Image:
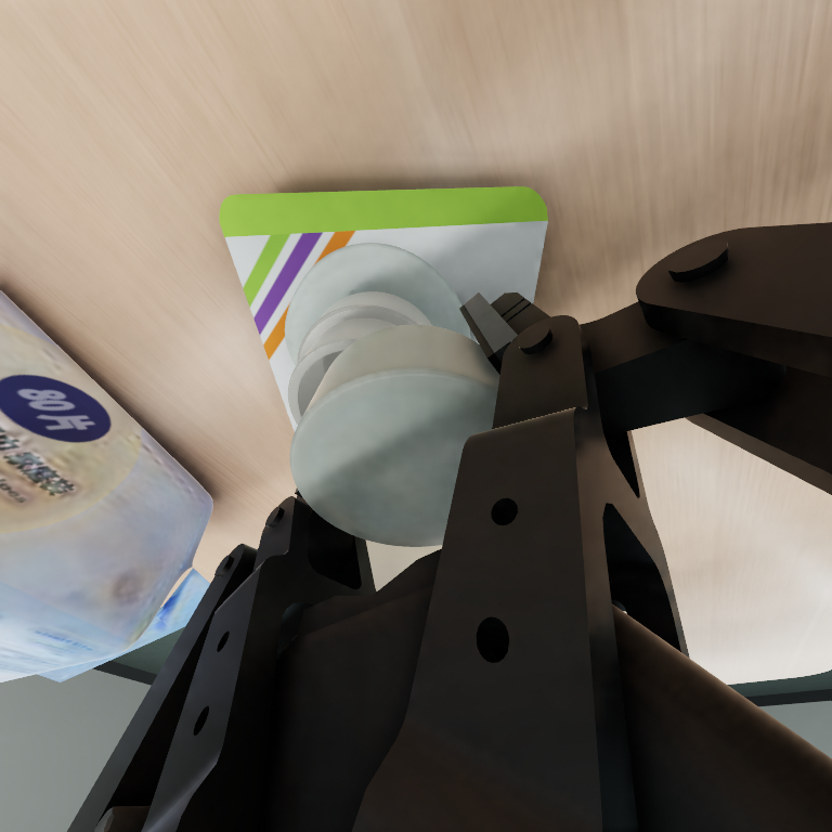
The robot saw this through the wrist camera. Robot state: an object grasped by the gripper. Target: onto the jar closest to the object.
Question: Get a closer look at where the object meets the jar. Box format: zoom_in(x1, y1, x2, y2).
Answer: zoom_in(160, 180, 560, 580)
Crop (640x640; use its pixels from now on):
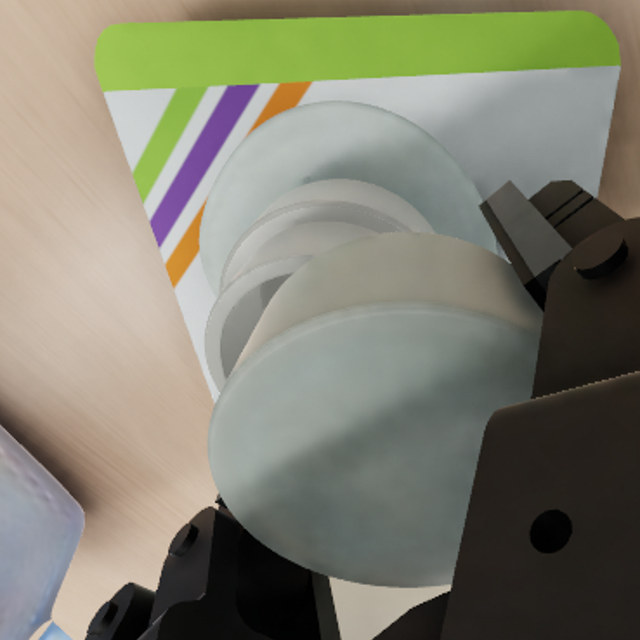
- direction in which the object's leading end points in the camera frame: [0.00, -0.58, 0.81]
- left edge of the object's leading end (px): (253, 359)
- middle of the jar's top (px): (323, 369)
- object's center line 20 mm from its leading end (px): (408, 466)
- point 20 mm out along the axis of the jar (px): (302, 442)
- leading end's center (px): (408, 382)
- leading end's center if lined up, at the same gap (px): (318, 386)
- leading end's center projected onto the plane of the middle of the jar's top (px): (408, 364)
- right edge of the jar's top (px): (439, 387)

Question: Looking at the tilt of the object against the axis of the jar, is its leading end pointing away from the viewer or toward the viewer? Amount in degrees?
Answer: toward, 1°

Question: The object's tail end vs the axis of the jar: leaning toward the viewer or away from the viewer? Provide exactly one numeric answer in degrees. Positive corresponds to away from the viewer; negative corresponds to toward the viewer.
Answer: 1

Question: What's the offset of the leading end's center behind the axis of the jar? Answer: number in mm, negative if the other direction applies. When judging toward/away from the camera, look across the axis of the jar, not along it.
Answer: -4.0

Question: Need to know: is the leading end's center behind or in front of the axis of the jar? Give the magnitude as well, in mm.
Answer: in front, 4.0 mm
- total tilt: 1°
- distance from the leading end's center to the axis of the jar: 15.9 mm
